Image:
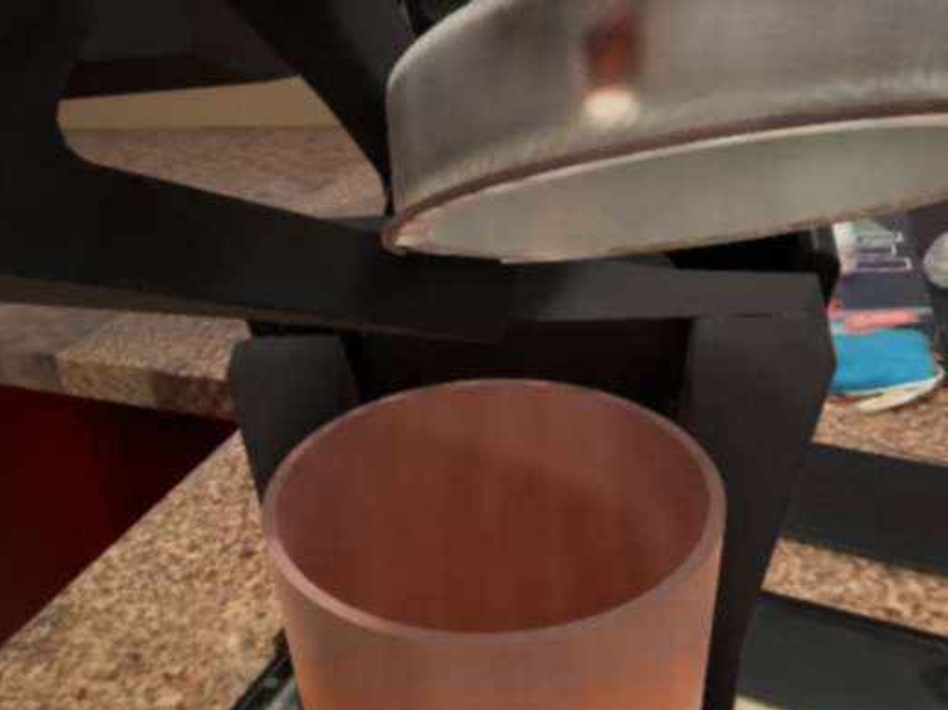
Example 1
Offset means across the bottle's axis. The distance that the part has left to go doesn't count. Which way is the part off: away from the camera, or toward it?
away
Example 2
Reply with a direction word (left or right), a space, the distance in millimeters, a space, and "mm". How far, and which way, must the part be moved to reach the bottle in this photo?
left 20.5 mm
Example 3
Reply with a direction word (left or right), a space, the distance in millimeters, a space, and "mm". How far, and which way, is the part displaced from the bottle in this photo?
right 20.5 mm
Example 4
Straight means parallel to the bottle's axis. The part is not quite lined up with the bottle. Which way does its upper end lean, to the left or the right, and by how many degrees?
To the left, 5°
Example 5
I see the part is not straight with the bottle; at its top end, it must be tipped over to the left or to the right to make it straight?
It must be tipped to the right.
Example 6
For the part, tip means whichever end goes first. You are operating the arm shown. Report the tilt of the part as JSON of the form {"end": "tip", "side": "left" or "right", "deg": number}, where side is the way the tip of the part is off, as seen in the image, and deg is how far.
{"end": "tip", "side": "right", "deg": 5}
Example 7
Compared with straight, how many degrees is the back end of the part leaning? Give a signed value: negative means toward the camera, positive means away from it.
+27°
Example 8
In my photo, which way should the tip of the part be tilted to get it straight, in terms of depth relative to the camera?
Away from the camera
